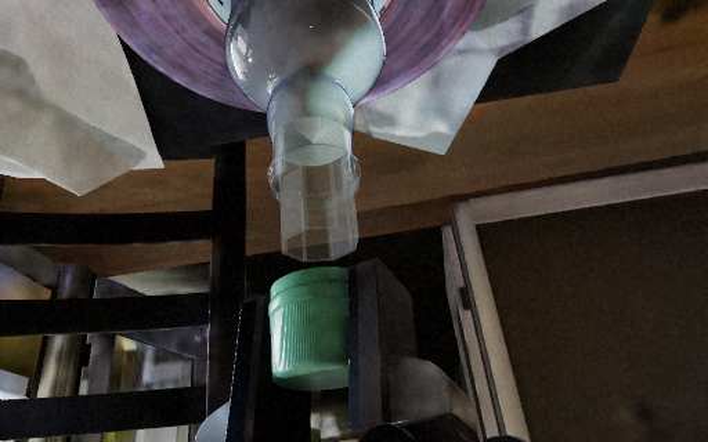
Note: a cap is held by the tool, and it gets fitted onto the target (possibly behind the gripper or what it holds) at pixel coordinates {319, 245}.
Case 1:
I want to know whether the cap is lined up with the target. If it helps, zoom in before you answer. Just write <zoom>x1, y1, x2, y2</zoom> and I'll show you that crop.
<zoom>210, 150, 470, 410</zoom>
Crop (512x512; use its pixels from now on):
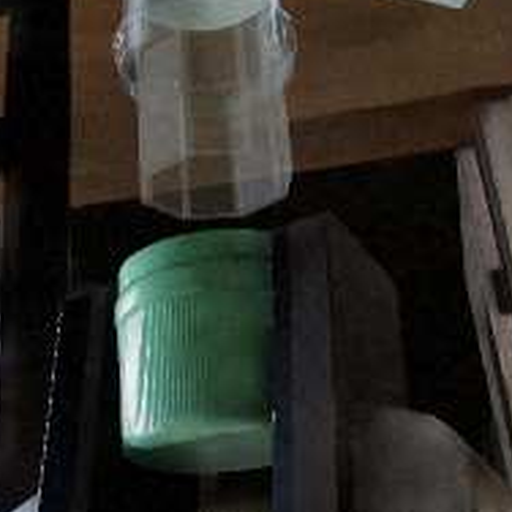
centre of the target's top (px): x=215, y=186
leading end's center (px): x=217, y=270
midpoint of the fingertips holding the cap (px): x=231, y=286

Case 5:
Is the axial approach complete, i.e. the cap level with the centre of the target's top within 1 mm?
no
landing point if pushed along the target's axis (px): x=212, y=203

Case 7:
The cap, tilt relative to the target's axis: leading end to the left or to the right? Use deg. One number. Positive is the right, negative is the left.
-0.5

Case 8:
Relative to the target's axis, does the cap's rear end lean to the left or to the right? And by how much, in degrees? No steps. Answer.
right, 0.5°

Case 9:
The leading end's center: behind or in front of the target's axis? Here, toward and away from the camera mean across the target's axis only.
behind

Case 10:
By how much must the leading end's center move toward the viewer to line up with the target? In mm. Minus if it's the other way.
+4.8
